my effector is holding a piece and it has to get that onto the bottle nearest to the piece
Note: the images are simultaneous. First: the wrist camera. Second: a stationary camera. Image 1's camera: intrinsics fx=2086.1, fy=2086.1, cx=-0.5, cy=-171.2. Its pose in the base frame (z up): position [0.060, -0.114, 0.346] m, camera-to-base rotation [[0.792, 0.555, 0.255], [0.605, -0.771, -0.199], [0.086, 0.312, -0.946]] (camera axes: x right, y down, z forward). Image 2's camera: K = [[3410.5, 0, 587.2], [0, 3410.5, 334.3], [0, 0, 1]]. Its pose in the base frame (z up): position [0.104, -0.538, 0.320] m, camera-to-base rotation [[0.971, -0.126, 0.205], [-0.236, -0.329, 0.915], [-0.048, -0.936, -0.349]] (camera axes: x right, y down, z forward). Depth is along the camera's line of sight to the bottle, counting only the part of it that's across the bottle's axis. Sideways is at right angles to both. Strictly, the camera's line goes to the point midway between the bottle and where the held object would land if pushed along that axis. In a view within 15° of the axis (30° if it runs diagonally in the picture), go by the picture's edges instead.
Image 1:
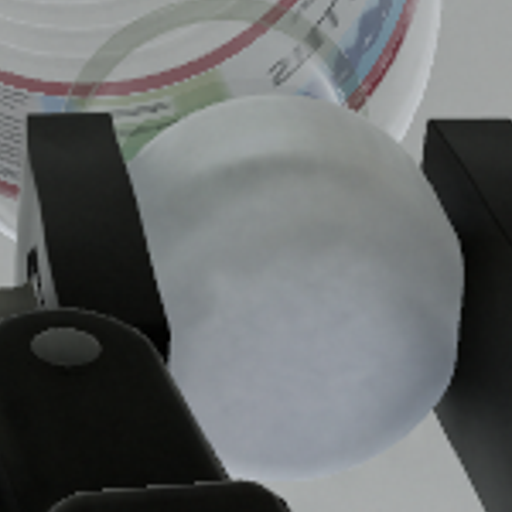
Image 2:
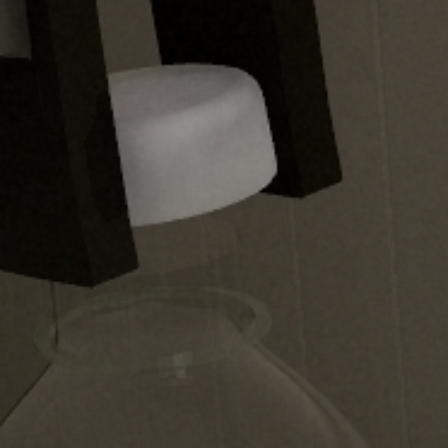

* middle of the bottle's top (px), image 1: [237, 202]
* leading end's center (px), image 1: [266, 258]
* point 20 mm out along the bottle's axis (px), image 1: [289, 333]
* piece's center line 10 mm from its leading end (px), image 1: [289, 316]
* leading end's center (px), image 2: [156, 190]
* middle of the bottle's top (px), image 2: [144, 243]
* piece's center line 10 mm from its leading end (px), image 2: [141, 107]
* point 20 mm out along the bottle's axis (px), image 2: [128, 78]
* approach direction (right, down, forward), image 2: [0.05, 0.94, 0.35]
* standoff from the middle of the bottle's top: 6.5 mm
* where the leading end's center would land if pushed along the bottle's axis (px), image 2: [161, 243]
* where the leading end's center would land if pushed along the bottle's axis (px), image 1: [250, 219]
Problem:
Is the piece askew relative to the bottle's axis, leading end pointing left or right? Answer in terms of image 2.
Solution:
right
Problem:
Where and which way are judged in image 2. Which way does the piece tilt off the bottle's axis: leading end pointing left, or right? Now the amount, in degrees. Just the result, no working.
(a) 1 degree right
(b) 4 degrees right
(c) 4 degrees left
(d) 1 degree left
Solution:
b
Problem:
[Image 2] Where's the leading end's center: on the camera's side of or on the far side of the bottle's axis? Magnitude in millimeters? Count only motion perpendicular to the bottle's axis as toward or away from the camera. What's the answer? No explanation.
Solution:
0.4 mm to the camera's side
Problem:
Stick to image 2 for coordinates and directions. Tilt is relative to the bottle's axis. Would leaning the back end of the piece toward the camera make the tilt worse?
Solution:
No
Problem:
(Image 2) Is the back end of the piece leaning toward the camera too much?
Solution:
No
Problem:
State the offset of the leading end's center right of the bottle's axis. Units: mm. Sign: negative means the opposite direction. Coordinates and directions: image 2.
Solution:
1.9
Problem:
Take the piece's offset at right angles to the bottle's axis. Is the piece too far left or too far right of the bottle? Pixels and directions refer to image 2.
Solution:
right
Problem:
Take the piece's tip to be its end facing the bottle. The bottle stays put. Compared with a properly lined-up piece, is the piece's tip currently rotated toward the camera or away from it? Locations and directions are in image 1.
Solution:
The tip is rotated 5° away from the camera.
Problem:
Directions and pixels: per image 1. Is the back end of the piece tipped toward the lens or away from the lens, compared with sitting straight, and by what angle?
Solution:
Toward the lens, 5°
